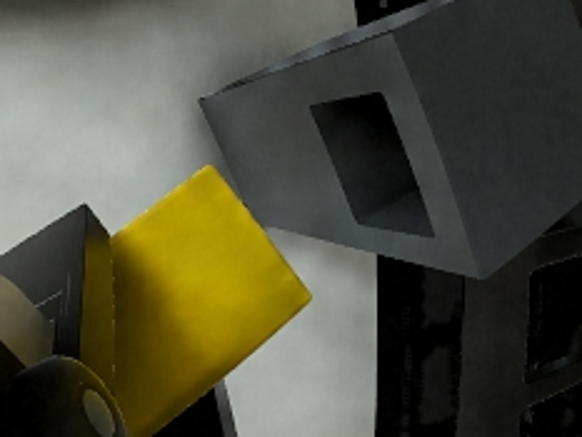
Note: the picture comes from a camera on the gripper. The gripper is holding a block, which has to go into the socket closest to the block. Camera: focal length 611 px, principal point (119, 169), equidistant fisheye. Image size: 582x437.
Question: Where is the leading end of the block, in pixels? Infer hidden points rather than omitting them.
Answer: (238, 242)
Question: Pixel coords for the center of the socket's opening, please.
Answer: (368, 166)
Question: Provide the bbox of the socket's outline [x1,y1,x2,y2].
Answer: [307, 91, 436, 238]
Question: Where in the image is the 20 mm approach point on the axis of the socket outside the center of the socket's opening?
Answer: (281, 215)
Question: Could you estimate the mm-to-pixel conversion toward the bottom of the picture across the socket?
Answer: 5.4
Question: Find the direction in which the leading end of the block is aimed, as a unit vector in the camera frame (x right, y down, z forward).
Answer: [0.79, -0.57, 0.25]
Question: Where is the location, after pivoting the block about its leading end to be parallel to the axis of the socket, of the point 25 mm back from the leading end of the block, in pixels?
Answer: (108, 310)
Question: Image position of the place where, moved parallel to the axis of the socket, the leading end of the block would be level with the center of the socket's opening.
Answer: (369, 168)
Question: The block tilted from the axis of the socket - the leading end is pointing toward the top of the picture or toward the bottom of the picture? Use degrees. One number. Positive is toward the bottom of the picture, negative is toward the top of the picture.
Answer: -10.6
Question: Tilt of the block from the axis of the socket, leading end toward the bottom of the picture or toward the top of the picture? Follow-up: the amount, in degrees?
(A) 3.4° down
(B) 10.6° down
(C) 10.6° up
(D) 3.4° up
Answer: C
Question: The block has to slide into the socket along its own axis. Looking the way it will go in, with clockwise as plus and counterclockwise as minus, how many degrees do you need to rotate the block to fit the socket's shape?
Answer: +13.9°
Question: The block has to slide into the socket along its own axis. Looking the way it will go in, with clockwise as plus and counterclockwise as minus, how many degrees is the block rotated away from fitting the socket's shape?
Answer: -13.9°
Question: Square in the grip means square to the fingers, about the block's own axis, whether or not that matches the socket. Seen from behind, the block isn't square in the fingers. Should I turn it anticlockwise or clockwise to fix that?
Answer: clockwise
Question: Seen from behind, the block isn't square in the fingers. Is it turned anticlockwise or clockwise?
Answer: anticlockwise
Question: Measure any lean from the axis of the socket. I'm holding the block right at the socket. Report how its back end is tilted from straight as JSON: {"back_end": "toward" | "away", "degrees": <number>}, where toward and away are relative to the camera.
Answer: {"back_end": "toward", "degrees": 4.7}
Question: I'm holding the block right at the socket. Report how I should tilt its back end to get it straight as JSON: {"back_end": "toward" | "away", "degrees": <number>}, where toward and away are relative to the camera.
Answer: {"back_end": "away", "degrees": 4.7}
